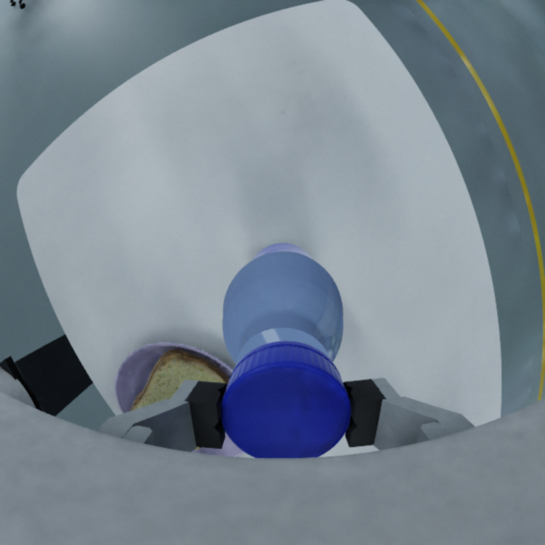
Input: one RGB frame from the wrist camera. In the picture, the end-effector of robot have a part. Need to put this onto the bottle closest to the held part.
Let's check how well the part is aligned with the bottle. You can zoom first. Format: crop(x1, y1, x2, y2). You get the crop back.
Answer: crop(210, 310, 390, 490)
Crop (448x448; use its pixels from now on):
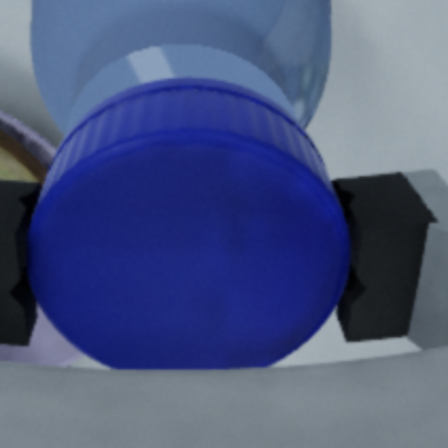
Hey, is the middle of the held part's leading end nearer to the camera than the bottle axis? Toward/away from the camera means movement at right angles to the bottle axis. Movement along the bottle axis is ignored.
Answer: No
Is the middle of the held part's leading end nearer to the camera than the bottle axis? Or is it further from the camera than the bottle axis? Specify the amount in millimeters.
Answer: Further, 6.7 mm
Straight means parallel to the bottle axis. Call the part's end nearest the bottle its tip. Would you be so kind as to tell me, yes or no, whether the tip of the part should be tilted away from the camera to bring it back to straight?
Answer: No
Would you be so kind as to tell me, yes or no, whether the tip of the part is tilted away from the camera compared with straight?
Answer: Yes
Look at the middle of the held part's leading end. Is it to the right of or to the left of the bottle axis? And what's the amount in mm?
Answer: 0.0 mm
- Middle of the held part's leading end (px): [186, 206]
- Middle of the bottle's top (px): [185, 152]
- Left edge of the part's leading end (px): [47, 206]
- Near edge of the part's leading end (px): [183, 75]
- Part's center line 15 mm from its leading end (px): [187, 264]
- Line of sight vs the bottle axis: 30°
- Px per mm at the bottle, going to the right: 6.9
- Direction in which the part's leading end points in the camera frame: [0.04, -0.06, 1.00]
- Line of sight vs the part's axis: 29°
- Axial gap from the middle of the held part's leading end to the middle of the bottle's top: 4.5 mm
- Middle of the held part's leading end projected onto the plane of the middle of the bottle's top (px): [186, 190]
